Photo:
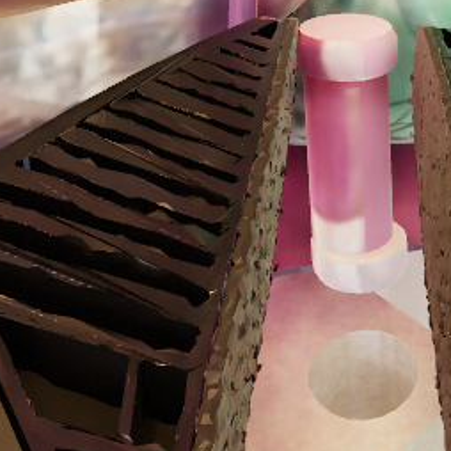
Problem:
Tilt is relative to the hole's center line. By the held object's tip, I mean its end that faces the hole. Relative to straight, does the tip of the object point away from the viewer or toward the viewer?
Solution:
toward
